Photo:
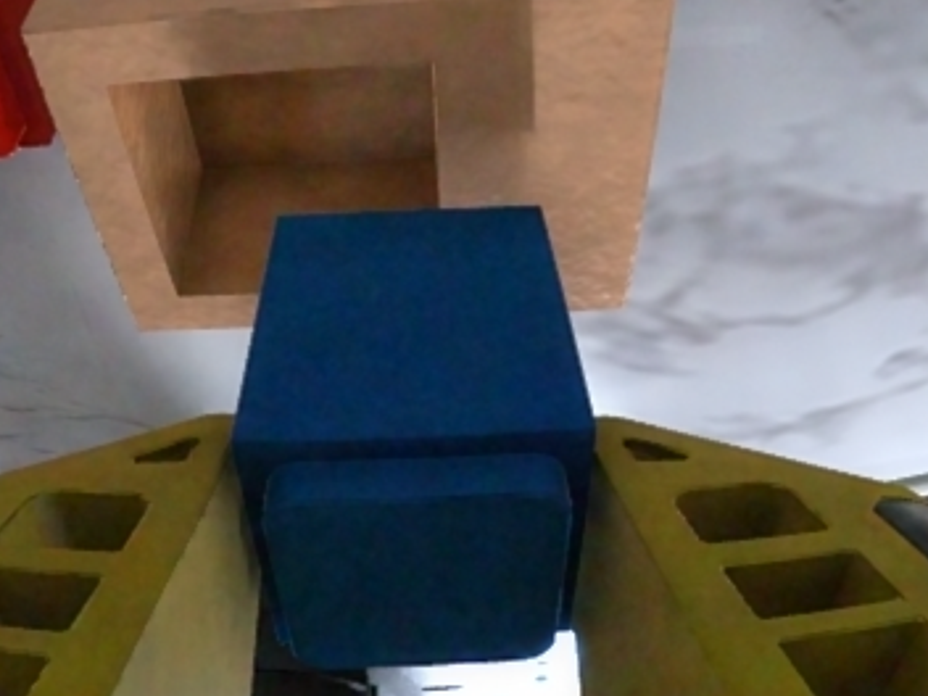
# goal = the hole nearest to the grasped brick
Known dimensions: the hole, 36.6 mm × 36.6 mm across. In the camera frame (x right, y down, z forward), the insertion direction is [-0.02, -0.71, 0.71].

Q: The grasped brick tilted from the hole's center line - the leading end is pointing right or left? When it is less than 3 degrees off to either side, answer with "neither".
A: neither
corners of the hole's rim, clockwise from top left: (105, 84), (434, 61), (444, 284), (177, 297)
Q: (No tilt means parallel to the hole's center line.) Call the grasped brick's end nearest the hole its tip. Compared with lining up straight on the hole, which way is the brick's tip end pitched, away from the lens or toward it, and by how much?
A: Away from the lens, 14.7°
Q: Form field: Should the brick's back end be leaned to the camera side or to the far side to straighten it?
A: The back end should be leaned 14.7° to the far side.
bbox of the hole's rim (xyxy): [105, 61, 444, 297]
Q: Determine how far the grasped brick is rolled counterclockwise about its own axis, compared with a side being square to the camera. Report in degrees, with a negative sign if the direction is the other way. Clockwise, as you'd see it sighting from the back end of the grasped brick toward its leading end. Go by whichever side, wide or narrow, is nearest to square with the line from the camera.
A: 1.1
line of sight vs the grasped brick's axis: 36.6 degrees
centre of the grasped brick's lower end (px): (413, 316)
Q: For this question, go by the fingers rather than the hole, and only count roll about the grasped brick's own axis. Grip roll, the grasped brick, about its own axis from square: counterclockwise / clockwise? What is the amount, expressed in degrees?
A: counterclockwise, 1.6 degrees
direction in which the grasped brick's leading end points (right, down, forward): [-0.01, -0.50, 0.86]
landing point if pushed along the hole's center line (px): (412, 274)
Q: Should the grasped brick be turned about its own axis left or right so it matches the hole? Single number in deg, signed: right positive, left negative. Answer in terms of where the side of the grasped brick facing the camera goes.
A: -1.1
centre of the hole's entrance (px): (288, 193)
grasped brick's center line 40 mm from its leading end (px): (419, 568)
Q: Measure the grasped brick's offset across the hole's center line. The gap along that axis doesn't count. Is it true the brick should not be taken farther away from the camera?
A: Yes
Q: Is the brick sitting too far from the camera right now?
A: Yes
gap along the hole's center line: 7.1 mm
